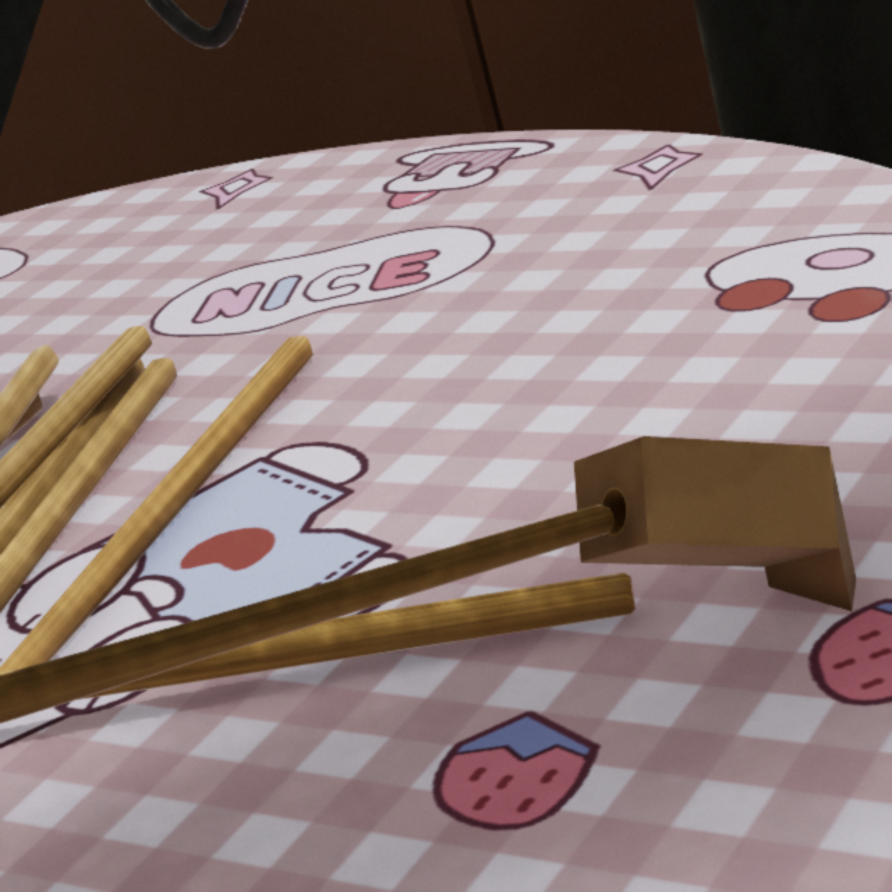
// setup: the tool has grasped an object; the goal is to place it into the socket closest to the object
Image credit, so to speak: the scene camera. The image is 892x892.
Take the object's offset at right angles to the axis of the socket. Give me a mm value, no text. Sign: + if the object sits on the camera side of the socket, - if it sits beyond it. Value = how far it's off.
1.6
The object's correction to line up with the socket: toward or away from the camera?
Away
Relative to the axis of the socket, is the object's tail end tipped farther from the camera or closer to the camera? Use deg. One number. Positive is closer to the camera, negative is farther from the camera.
-5
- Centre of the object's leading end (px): [609, 517]
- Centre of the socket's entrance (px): [613, 511]
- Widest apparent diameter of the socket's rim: 45 px
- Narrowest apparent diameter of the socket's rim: 24 px
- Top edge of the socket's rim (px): [614, 489]
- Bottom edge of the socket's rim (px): [613, 534]
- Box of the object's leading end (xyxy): [601, 502, 616, 531]
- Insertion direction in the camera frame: [0.88, 0.04, 0.48]
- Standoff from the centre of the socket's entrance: 2.0 mm
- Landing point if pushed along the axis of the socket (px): [618, 517]
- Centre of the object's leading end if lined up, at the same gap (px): [604, 511]
